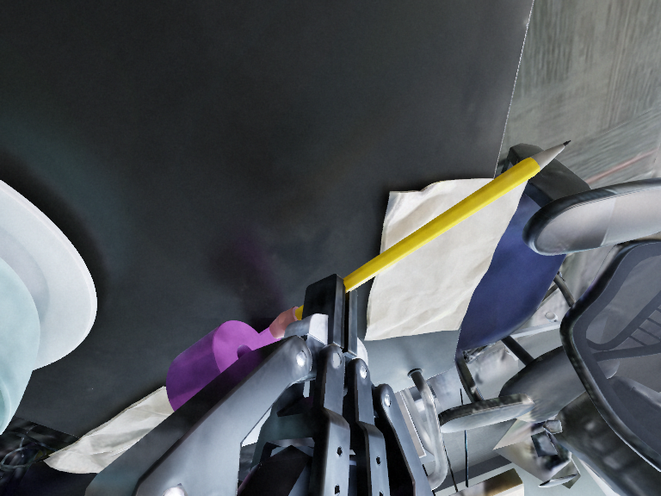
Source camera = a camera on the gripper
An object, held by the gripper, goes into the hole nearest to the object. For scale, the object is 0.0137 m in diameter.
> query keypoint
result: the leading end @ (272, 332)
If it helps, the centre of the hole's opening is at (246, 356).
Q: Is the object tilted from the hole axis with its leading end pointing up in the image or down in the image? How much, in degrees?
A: Up, 1 deg
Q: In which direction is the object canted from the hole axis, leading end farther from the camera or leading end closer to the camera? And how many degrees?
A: Farther, 9 deg
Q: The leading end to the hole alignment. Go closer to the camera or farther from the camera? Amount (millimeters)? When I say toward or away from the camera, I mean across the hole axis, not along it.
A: 0 mm
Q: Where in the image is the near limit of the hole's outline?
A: (239, 360)
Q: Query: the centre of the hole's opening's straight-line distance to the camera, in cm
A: 18.7 cm
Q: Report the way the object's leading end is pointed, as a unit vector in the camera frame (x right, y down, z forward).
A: [-0.76, 0.55, 0.36]
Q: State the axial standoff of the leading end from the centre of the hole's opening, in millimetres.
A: 23 mm
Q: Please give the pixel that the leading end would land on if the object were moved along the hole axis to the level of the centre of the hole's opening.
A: (243, 352)
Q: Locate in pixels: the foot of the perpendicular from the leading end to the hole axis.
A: (275, 336)
